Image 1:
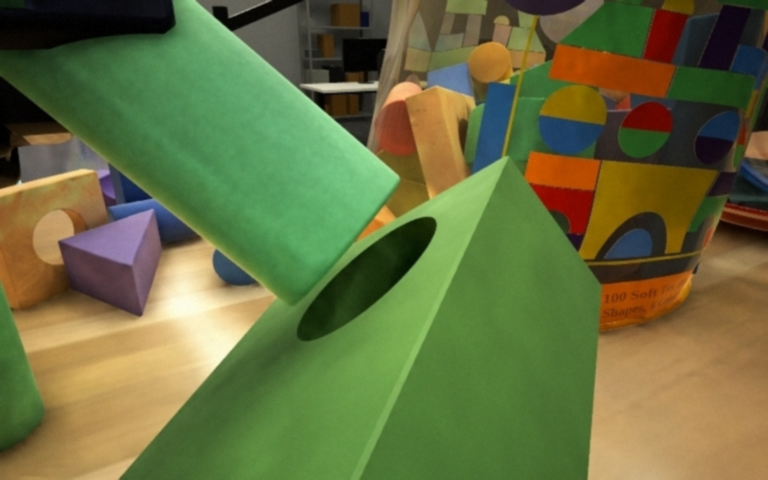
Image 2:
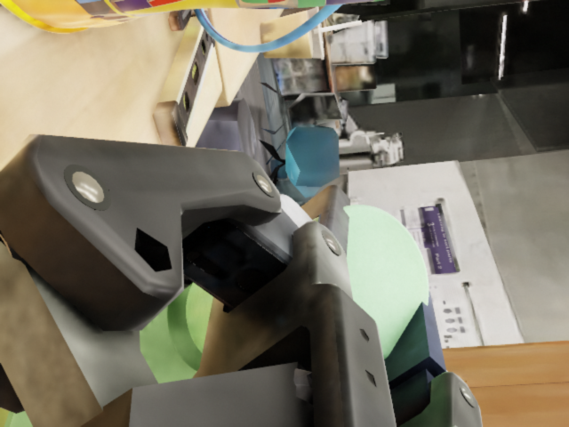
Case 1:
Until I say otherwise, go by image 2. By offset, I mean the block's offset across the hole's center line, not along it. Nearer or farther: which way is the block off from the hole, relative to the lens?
Farther

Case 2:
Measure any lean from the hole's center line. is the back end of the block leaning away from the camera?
no

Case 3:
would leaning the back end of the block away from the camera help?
yes

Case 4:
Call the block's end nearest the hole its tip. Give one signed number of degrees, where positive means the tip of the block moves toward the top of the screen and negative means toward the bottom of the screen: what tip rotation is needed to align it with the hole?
3
